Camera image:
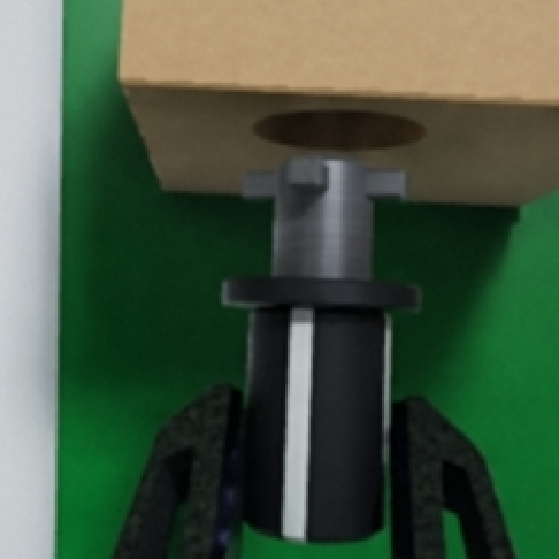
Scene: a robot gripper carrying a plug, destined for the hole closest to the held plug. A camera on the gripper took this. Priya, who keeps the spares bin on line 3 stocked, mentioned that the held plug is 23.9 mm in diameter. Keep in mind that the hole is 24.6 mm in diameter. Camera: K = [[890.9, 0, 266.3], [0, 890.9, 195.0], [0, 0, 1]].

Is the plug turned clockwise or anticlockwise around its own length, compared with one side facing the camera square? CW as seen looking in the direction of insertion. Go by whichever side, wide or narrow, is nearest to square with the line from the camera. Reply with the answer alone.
Clockwise
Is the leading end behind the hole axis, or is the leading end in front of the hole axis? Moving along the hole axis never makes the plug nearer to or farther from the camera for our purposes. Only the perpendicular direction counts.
In front
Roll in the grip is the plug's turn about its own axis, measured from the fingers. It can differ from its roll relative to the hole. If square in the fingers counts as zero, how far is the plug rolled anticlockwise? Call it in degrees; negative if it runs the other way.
-33.2
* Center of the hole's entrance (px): (338, 132)
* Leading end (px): (325, 162)
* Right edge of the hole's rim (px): (426, 133)
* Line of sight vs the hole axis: 76.6 degrees
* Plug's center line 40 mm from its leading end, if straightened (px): (316, 494)
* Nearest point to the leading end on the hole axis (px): (337, 181)
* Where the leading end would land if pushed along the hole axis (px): (326, 107)
